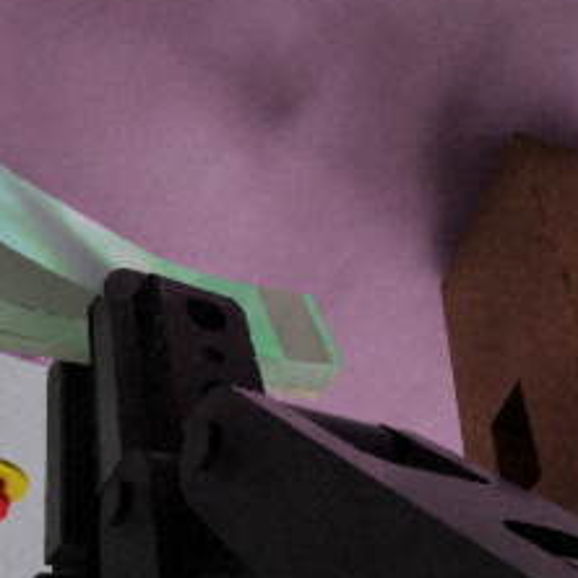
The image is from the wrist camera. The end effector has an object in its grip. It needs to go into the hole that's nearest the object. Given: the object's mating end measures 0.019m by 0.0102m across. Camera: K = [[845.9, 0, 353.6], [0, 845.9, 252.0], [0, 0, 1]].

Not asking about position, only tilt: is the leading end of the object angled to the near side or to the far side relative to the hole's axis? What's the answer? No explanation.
far side

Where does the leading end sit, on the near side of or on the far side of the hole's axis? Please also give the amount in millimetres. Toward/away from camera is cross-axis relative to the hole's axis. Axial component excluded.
far side, 17.8 mm

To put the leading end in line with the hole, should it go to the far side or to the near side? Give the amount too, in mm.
near side, 17.8 mm

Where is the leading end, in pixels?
(313, 346)

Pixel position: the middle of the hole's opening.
(513, 448)

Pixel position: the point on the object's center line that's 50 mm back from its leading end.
(60, 286)

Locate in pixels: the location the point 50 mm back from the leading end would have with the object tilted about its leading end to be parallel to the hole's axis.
(45, 282)

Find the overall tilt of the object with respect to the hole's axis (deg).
27°
